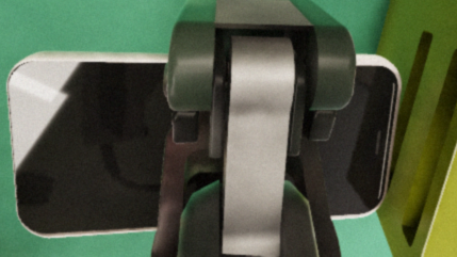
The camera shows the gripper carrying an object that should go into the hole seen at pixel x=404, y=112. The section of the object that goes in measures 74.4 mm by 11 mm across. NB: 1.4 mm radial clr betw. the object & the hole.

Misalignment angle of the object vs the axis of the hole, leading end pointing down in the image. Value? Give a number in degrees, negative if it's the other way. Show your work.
Leading end at [390, 136]
50 mm back along its center line: [279, 139]
If it were straight, that would be at [281, 115]
The difference has a component of 22.4 px down in the image
At about 2.41 px/mm, that's 22.4 / 2.41 = 9.3 mm
Its tail end leans asin(9.3 / 50) = 11° that way, so its leading end points up in the image
Answer: -11

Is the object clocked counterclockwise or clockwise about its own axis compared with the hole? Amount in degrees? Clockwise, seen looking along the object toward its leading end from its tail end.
1° clockwise

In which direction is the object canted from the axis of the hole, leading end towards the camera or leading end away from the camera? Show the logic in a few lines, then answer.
If it were straight, the object would be seen about 70° from end-on
It's seen about 66° from end-on
Its tail end leans 70 - 66 = 4° towards the camera, so its leading end points away from the camera
Answer: Away
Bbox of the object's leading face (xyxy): [379, 72, 404, 198]
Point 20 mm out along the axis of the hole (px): [362, 104]
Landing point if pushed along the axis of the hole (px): [402, 139]
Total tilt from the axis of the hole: 12°
